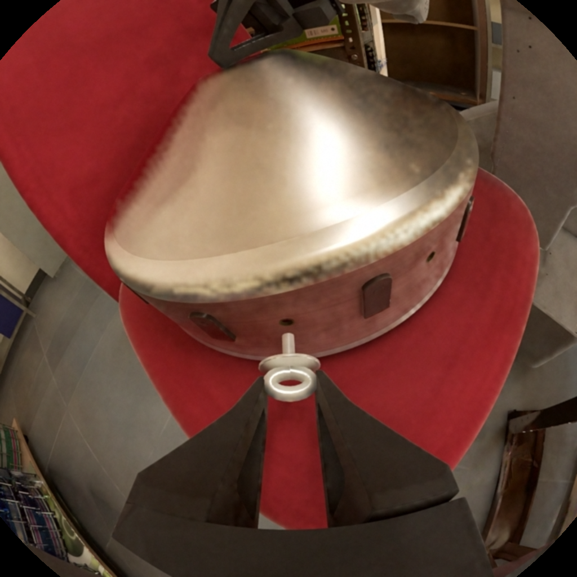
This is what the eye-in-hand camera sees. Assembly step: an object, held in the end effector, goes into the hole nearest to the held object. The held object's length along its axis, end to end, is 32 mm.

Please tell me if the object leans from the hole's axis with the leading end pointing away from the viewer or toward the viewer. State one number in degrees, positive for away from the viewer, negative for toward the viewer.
6
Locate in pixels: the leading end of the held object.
[287, 335]
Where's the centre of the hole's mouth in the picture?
[286, 322]
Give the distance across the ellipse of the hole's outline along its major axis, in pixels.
13
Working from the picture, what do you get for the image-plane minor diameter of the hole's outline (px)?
6
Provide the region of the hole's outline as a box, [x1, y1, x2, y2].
[280, 319, 293, 325]
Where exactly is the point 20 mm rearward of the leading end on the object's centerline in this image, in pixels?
[289, 375]
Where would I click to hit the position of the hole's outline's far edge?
[286, 325]
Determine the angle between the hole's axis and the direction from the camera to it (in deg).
64
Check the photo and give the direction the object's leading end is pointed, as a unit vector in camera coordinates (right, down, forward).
[-0.04, -0.77, 0.63]
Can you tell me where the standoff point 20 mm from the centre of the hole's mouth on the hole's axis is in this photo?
[289, 361]
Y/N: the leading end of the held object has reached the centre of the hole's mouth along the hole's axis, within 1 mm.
No
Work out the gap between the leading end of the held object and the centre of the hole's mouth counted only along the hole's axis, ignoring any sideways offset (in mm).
8.4
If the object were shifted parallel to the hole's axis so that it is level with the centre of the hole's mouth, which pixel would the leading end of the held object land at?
[287, 320]
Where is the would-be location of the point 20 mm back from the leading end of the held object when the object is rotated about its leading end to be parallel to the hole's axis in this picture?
[290, 376]
